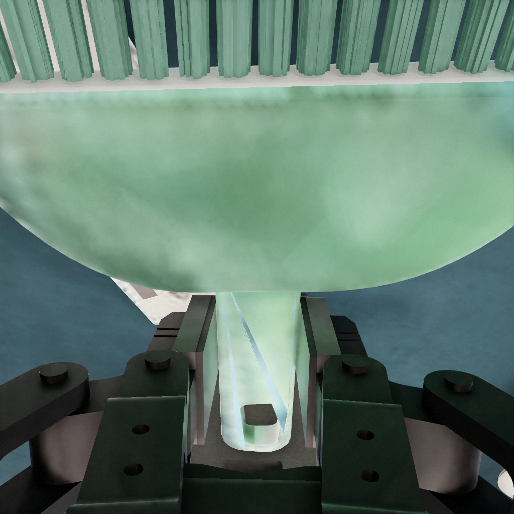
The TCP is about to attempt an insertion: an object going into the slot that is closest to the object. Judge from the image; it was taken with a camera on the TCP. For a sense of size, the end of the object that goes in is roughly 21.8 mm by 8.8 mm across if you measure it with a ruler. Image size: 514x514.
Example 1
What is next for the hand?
Tilt the object's rear end 3 degrees toward the viewer, pivoting on its leading end. Move the object 3 mm to the left and 1 mm toward the viewer. Then push it straight in.
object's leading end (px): [257, 441]
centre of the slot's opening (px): [249, 473]
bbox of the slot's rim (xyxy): [216, 459, 282, 487]
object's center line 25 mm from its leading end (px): [258, 396]
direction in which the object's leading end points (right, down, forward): [-0.01, 0.75, 0.66]
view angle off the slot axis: 25 degrees
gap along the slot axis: 20 mm
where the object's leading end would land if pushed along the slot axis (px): [258, 469]
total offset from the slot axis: 3 mm
